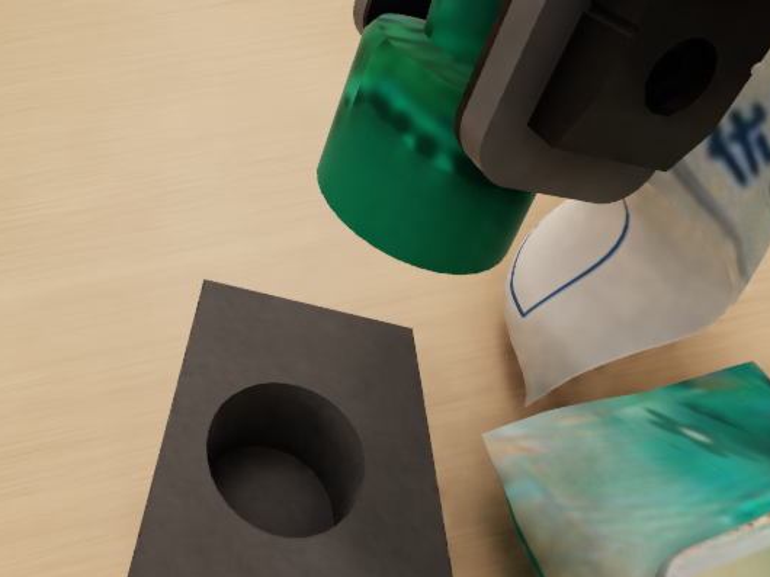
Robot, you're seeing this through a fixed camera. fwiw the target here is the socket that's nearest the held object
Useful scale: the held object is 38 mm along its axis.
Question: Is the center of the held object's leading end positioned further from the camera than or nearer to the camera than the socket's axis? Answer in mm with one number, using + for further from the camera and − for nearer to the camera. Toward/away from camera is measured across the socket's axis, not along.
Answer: 2
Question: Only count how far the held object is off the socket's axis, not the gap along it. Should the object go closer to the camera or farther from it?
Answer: Closer
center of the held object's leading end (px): x=414, y=203
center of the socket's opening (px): x=288, y=452
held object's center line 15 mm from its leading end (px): x=456, y=101
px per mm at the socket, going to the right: 5.1
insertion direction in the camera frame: [-0.28, 0.73, 0.62]
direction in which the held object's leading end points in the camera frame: [-0.27, 0.73, 0.62]
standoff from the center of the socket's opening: 57 mm
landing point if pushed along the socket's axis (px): x=308, y=453
